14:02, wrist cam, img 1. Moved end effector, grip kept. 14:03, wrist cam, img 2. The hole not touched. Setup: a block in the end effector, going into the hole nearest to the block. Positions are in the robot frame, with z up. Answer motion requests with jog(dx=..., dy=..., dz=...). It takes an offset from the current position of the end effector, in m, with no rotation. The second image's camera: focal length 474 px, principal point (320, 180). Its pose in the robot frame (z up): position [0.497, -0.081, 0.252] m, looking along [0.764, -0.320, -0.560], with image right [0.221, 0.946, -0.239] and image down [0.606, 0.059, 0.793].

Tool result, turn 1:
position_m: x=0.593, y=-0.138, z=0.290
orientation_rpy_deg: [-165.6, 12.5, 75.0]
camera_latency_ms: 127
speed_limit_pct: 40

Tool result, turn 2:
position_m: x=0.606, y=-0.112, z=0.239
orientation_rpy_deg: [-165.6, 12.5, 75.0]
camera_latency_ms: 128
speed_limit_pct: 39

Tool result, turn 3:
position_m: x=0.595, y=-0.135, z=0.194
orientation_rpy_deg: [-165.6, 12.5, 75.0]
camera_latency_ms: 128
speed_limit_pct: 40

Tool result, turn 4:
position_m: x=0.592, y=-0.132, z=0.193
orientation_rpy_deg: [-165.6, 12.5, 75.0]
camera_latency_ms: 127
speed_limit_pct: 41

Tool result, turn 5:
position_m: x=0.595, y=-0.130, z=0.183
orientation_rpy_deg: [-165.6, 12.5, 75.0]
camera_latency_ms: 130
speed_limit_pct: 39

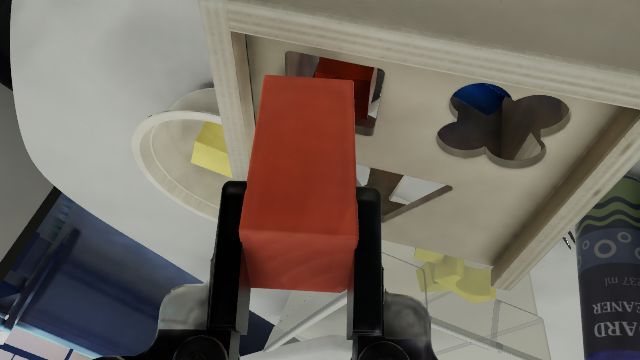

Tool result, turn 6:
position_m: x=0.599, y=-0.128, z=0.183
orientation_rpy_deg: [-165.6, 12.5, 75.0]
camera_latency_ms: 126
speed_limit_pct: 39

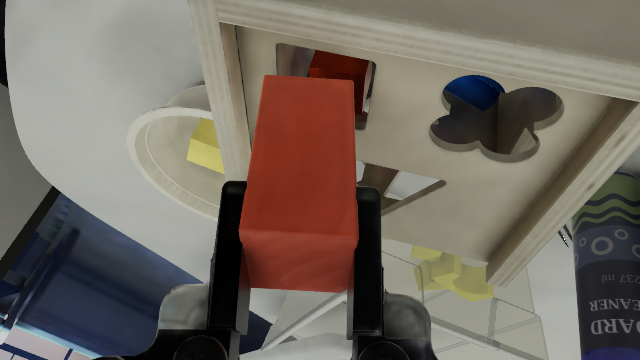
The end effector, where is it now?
x=0.599, y=-0.128, z=0.183
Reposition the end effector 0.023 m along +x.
jog(dx=0.023, dy=0.000, dz=0.000)
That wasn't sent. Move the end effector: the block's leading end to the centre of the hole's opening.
jog(dx=0.003, dy=0.002, dz=-0.014)
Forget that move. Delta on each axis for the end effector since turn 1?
x=0.006, y=0.010, z=-0.107
